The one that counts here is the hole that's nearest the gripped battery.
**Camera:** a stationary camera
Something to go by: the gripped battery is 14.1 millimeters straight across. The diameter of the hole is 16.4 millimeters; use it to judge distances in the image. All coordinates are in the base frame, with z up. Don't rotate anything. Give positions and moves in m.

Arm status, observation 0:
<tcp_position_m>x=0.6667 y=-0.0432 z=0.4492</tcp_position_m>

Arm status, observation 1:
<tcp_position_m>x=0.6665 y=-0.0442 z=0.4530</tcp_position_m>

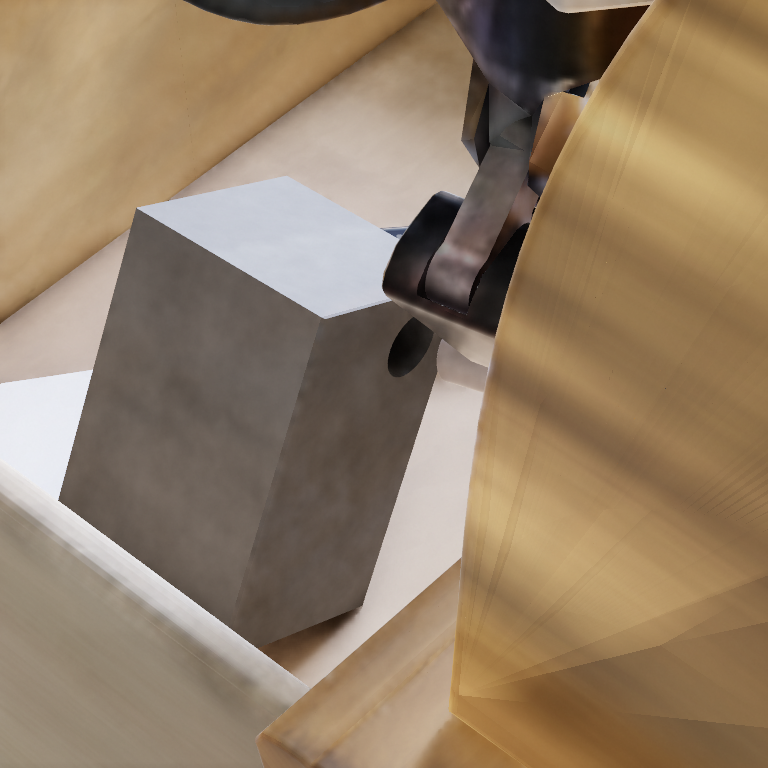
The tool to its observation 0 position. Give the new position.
x=0.6667 y=-0.0432 z=0.4492
